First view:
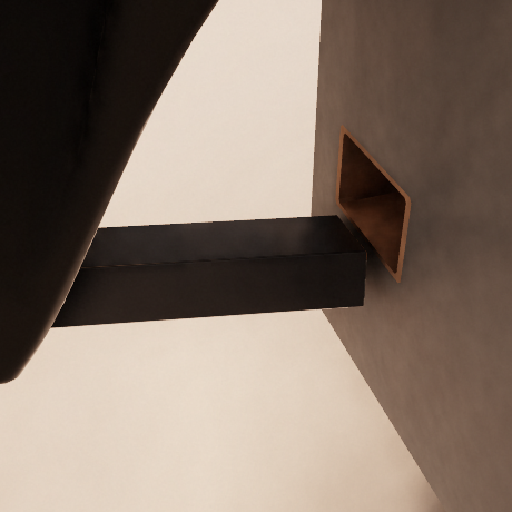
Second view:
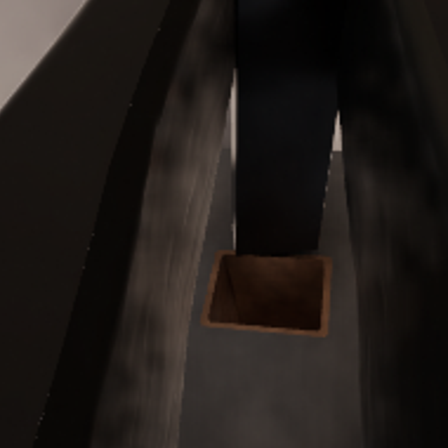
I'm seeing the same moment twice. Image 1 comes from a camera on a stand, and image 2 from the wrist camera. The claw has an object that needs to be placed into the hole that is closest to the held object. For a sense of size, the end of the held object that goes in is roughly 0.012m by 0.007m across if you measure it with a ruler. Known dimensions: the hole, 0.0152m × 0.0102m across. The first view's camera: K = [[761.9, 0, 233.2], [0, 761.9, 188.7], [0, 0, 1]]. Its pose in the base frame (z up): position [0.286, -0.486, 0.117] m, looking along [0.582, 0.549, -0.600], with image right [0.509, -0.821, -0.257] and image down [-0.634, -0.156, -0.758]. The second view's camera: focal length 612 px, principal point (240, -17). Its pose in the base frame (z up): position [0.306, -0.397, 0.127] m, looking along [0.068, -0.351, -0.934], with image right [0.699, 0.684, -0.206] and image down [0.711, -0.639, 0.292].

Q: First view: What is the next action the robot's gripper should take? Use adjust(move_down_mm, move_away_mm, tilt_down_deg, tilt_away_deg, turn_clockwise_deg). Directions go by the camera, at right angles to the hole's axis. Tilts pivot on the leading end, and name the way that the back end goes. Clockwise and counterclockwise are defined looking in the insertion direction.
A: adjust(-6.1, -5.2, 9, -6, 15)
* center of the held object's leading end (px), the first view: (350, 258)
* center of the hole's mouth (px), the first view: (369, 200)
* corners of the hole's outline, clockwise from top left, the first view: (343, 131), (406, 199), (396, 275), (338, 201)
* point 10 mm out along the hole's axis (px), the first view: (287, 217)
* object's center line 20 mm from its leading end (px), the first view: (184, 268)
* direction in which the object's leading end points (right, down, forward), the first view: [0.99, -0.05, 0.14]
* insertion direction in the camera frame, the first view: [0.95, -0.18, 0.25]
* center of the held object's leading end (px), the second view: (273, 231)
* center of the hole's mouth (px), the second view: (267, 290)
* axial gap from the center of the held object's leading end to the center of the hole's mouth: 1.7 mm
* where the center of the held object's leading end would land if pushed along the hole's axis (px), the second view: (275, 239)
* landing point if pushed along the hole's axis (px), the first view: (363, 255)

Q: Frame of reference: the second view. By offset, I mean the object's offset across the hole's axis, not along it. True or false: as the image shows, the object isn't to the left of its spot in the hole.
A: True
